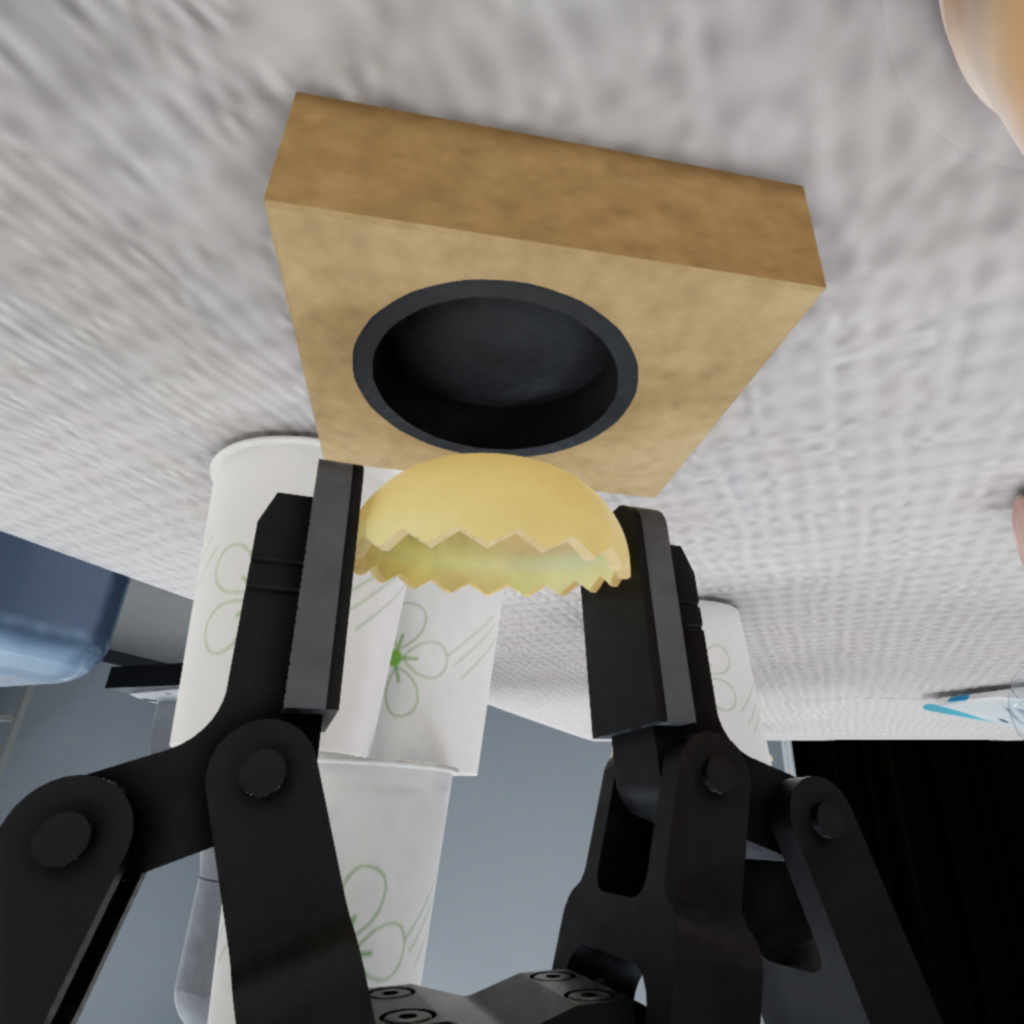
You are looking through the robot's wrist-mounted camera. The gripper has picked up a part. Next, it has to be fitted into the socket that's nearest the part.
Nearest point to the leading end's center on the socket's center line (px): [489, 473]
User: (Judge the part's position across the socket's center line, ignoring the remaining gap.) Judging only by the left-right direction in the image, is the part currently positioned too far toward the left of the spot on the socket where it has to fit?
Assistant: No
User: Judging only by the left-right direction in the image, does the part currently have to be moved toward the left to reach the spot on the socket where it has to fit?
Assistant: Yes
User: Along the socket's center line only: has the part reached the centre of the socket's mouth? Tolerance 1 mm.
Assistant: No
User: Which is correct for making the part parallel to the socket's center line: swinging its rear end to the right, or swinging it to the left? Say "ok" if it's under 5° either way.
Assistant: ok
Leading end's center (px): [493, 472]
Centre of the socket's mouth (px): [495, 386]
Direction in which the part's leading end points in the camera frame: [0.04, -0.96, 0.28]
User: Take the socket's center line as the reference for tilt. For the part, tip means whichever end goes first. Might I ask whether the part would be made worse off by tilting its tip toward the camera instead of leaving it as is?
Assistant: Yes
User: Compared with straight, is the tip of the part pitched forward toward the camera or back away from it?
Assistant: The tip is pitched forward toward the camera.
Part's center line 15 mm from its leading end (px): [488, 555]
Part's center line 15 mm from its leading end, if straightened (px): [488, 551]
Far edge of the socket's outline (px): [491, 449]
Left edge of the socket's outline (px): [373, 377]
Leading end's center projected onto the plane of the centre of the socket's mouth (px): [498, 385]
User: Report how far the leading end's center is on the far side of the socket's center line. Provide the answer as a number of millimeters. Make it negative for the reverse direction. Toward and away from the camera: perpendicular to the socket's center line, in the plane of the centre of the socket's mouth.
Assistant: -0.5
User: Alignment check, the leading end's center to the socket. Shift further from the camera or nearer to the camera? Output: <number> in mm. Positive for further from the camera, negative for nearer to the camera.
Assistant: 0.5
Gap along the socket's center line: 18.8 mm
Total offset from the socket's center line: 0.8 mm
